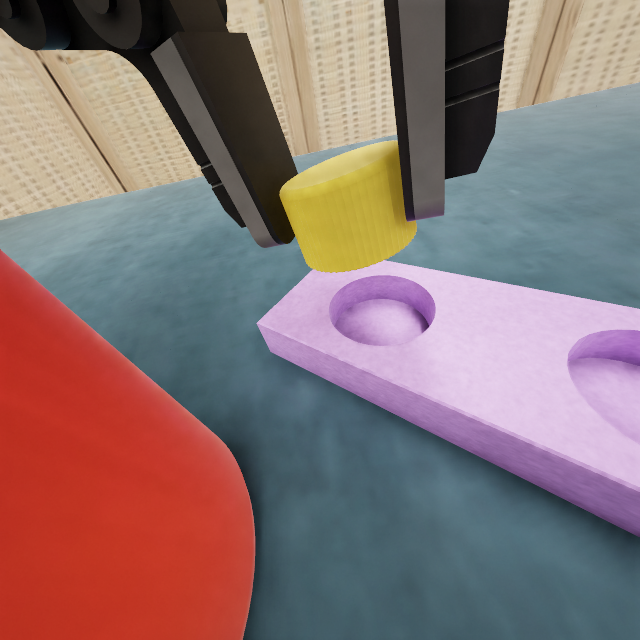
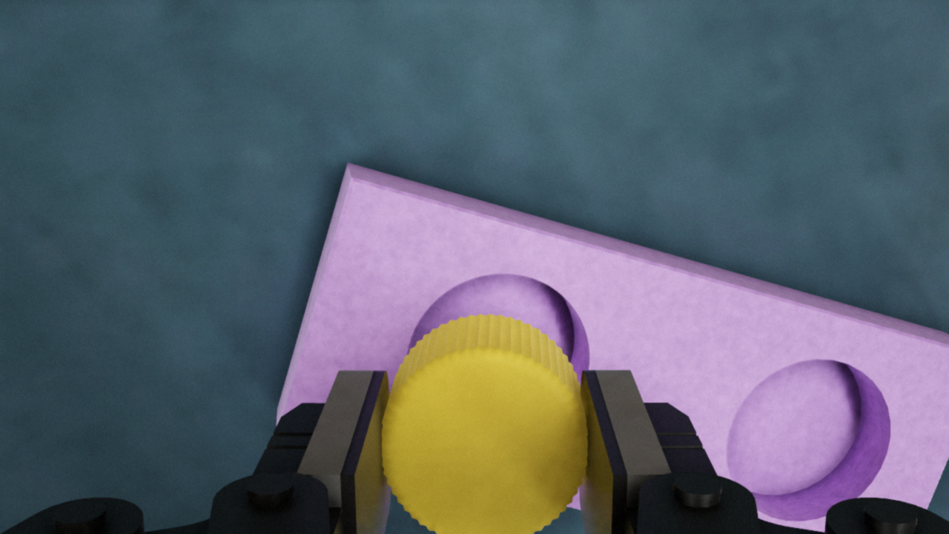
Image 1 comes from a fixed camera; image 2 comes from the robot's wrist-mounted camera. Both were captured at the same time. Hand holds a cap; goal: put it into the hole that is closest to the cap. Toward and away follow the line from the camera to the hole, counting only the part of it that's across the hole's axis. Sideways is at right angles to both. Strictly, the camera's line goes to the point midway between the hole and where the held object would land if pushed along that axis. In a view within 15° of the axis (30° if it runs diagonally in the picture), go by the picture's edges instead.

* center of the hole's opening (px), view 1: [379, 305]
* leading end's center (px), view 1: [357, 242]
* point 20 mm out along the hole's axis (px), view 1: [379, 248]
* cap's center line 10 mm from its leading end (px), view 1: [347, 204]
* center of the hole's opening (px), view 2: [498, 363]
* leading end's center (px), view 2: [486, 405]
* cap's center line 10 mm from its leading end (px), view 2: [485, 429]
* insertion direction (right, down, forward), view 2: [-0.15, -0.24, 0.96]
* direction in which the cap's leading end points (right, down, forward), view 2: [0.03, -0.21, 0.98]
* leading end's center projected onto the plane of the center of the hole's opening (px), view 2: [466, 360]
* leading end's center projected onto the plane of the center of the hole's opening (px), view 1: [362, 302]

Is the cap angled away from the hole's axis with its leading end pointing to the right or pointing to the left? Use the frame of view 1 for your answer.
right

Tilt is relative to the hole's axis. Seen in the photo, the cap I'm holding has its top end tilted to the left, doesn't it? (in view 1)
Yes

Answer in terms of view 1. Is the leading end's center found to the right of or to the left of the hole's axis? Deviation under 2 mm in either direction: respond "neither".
left

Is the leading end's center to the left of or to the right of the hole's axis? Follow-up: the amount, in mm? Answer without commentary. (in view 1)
5.4 mm left

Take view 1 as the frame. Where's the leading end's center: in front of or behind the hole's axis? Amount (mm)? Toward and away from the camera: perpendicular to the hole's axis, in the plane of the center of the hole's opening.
1.9 mm behind

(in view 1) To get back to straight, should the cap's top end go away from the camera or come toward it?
Toward

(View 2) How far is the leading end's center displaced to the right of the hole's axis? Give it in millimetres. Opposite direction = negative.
-4.8

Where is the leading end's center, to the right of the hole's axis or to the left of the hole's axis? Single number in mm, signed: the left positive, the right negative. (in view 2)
4.8
